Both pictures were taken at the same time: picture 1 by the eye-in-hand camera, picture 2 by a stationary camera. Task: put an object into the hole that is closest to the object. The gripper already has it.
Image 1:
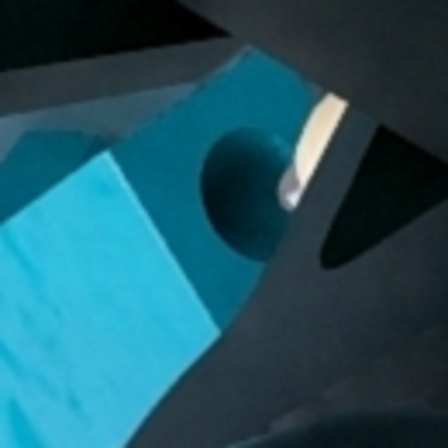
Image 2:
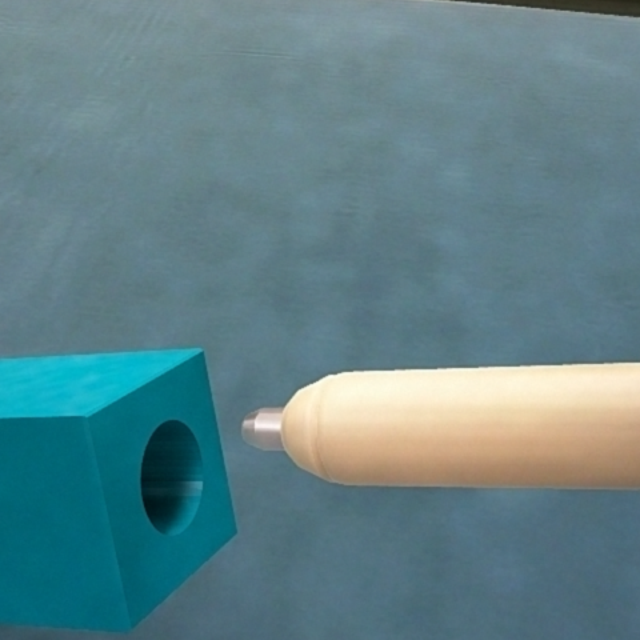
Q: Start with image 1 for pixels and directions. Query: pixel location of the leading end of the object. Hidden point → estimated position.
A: (290, 196)
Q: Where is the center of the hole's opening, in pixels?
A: (259, 193)
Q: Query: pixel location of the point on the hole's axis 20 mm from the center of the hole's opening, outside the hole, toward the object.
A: (369, 126)
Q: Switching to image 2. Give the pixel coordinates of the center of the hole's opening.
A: (173, 477)
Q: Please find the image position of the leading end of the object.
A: (246, 429)
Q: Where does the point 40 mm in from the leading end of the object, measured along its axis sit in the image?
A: (584, 426)
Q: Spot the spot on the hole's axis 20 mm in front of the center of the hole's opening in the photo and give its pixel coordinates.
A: (316, 477)
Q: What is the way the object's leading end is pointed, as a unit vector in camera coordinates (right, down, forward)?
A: [-0.90, 0.06, 0.44]
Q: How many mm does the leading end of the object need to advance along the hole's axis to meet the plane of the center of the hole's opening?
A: 12 mm
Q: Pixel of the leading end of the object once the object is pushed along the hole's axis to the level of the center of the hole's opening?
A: (158, 430)
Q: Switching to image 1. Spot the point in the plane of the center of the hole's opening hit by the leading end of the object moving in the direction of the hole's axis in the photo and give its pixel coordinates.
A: (223, 235)
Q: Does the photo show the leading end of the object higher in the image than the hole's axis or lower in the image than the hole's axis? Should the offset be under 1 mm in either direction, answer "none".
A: lower
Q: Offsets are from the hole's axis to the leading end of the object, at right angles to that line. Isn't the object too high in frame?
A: No
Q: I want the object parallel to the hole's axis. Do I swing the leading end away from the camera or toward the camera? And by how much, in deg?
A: away, 1 degree
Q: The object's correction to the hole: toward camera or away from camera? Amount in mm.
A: Away from camera, 6 mm.
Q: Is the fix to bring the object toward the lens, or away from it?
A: Away from the lens, 6 mm.
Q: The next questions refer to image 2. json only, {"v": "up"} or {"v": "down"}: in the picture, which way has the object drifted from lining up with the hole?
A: {"v": "up"}
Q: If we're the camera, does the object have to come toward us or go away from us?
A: away from us
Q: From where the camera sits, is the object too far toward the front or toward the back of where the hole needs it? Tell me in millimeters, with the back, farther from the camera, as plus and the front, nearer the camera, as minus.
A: -3 mm
